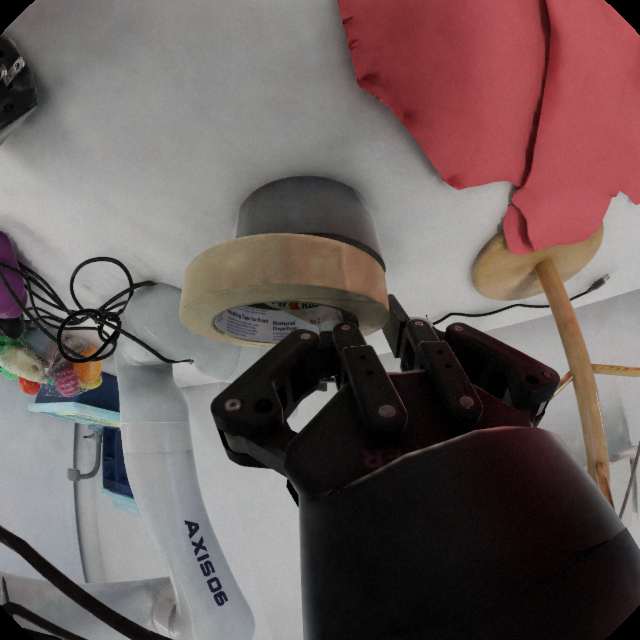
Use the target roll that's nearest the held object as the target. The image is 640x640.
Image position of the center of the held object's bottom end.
(284,287)
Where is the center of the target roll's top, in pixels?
(307,286)
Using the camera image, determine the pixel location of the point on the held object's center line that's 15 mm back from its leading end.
(284,311)
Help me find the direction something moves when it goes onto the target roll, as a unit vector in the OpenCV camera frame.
[-0.07, -0.90, 0.43]
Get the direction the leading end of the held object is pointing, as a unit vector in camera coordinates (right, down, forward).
[-0.04, -0.96, 0.29]
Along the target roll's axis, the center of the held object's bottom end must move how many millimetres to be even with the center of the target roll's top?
10 mm
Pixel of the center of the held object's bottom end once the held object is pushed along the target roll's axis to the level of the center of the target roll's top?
(284,273)
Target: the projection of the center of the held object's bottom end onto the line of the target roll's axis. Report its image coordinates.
(308,299)
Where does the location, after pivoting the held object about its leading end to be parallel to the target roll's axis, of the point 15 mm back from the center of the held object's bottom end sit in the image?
(284,310)
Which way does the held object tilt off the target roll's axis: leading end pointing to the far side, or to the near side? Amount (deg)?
8° to the near side
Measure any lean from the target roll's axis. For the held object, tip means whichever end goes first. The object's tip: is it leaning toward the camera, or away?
toward
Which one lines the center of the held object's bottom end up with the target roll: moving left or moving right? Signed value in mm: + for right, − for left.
14
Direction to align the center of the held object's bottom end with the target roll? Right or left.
right
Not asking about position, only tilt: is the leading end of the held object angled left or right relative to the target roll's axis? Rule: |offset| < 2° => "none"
none
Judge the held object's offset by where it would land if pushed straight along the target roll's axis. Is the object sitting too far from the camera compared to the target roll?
No
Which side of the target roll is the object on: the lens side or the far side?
the lens side
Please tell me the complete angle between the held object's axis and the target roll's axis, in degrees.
9
